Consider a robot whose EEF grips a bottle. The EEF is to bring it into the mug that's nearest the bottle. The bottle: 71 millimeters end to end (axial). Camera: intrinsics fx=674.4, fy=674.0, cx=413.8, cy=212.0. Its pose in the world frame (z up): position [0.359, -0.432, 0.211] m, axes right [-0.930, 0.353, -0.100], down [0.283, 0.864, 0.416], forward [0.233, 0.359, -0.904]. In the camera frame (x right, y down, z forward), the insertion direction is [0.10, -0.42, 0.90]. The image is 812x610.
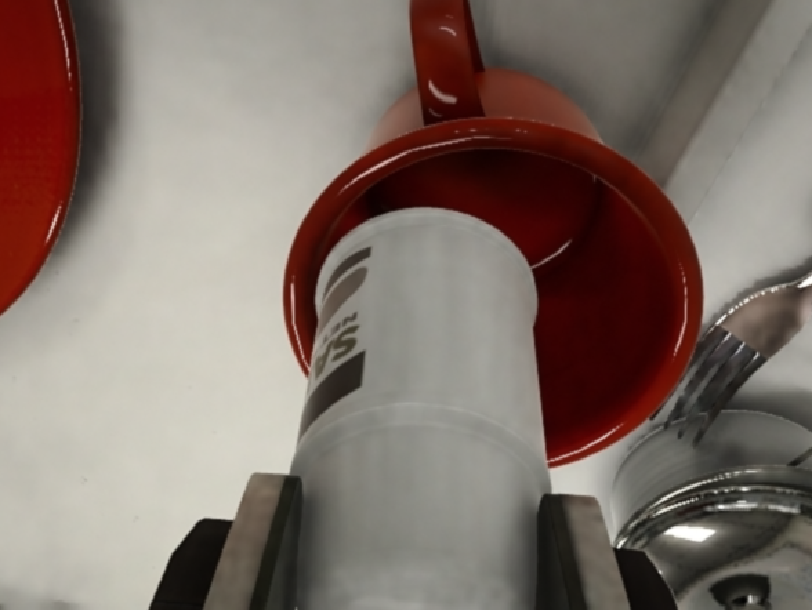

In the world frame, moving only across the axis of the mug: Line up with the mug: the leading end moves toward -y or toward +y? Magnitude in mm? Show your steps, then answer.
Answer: Move to the right ≈ 13.6 mm, along [-0.92, 0.39, 0.00]
Move away from the viewer ≈ 7.8 mm, along [0.39, 0.92, 0.00]
y: 13.6 × 0.39 + 7.8 × 0.92 = 12.5 mm
Answer: +y, 12.5 mm
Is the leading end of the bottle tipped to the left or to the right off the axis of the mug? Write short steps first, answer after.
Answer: Leading end at (426, 301)
50 mm back along its center line: (418, 512)
If it were straight, that would be at (396, 489)
The difference has a component of 23.0 px to the right
At about 6.97 px/mm, that's 23.0 / 6.97 = 3.3 mm
Its tail end leans asin(3.3 / 50) = 4° that way, so its leading end points to the left
Answer: Left
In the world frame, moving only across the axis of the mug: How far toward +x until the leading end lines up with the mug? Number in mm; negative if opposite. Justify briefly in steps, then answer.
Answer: Move to the right ≈ 13.6 mm, along [-0.92, 0.39, 0.00]
Move away from the viewer ≈ 7.8 mm, along [0.39, 0.92, 0.00]
x: 13.6 × -0.92 + 7.8 × 0.39 = -9.5 mm
Answer: -9.5
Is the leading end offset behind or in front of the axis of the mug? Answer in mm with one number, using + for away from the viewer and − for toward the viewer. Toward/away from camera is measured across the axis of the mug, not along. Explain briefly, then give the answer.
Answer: Leading end at (426, 301), mug at (488, 324)
Gap along the axis ≈ 5.0 mm
Pushed straight in, it lands at (428, 288)
Its miss has a component of 30.4 px toward the viewer
Scale that way ≈ 3.91 px/mm
Offset = 30.4 / 3.91 = 7.8 mm
Answer: -7.8
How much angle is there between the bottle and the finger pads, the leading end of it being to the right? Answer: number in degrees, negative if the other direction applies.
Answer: 0
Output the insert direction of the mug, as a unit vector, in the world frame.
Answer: [0.00, 0.00, -1.00]
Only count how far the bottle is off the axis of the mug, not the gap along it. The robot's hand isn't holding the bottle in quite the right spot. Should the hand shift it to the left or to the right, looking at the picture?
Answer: It should shift it to the right.
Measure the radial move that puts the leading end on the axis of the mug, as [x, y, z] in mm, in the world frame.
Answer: [-9.6, 12.5, 0.0]
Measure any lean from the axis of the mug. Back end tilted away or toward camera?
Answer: away
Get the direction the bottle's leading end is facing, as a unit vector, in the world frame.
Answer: [0.03, -0.11, -0.99]
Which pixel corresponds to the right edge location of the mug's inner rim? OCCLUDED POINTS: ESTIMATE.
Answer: (678, 341)
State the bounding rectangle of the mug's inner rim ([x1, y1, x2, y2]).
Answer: [306, 150, 681, 462]
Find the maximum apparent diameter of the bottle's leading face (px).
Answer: 219 px
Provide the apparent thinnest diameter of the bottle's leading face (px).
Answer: 175 px
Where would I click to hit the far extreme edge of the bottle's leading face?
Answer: (421, 382)
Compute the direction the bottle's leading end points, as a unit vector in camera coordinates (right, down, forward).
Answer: [0.04, -0.50, 0.87]
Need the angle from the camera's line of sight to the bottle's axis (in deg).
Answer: 37 deg
